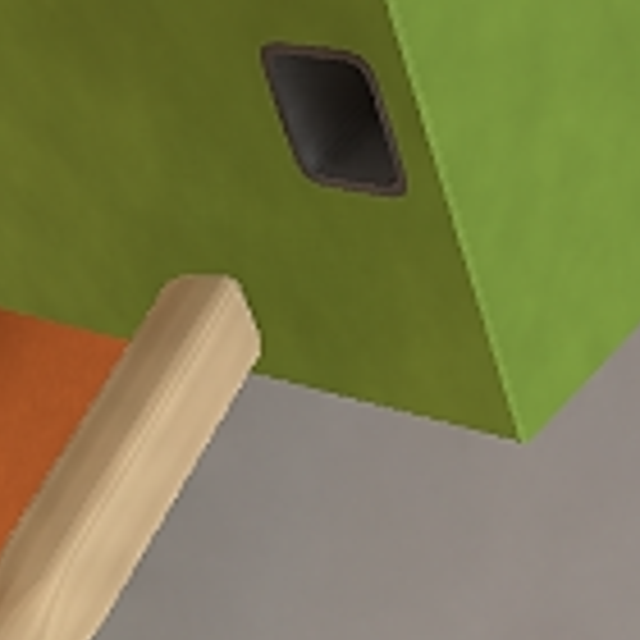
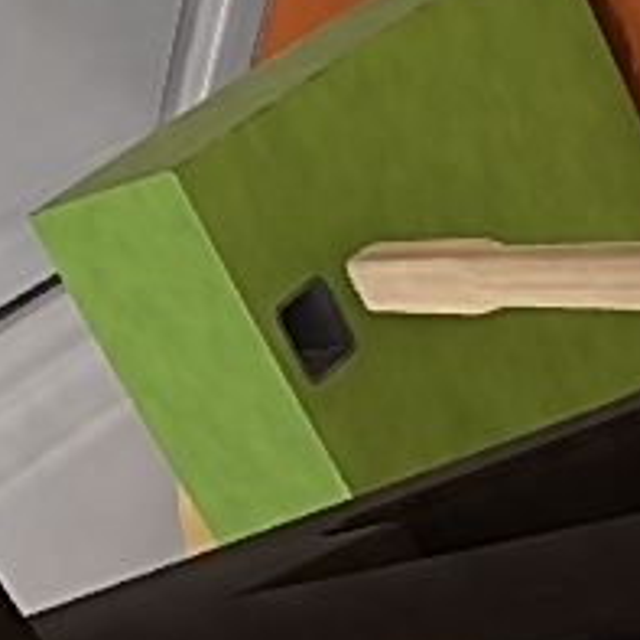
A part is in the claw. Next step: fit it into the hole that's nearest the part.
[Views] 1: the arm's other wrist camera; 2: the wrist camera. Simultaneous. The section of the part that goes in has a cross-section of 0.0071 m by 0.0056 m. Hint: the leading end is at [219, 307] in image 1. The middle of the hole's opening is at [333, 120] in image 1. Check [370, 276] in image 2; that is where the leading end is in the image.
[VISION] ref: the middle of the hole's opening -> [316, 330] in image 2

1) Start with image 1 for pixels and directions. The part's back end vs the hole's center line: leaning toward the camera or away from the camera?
Toward
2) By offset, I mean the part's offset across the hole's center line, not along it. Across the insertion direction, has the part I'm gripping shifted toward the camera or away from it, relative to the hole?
It has shifted away from the camera.
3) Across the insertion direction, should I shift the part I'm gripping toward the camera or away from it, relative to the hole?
I should shift it toward the camera.
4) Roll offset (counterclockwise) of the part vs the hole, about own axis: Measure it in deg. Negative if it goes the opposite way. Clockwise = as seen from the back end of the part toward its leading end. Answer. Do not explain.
-1
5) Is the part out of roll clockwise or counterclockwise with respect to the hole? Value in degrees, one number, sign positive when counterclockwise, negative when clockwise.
-1
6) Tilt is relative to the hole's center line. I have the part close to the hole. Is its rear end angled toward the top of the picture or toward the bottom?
Bottom
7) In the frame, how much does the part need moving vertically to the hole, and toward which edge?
4 mm, toward the top edge
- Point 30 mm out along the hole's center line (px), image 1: [40, 404]
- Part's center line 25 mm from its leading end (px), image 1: [58, 575]
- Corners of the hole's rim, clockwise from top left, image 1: [264, 51], [362, 61], [403, 189], [307, 174]
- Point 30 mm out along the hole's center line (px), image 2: [480, 305]
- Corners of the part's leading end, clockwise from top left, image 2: [338, 263], [374, 239], [401, 290], [366, 314]
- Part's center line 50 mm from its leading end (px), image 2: [607, 275]
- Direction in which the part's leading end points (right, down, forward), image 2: [-0.59, -0.02, 0.81]
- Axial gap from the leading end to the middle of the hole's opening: 14 mm
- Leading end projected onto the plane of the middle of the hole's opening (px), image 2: [301, 289]
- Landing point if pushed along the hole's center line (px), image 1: [344, 184]
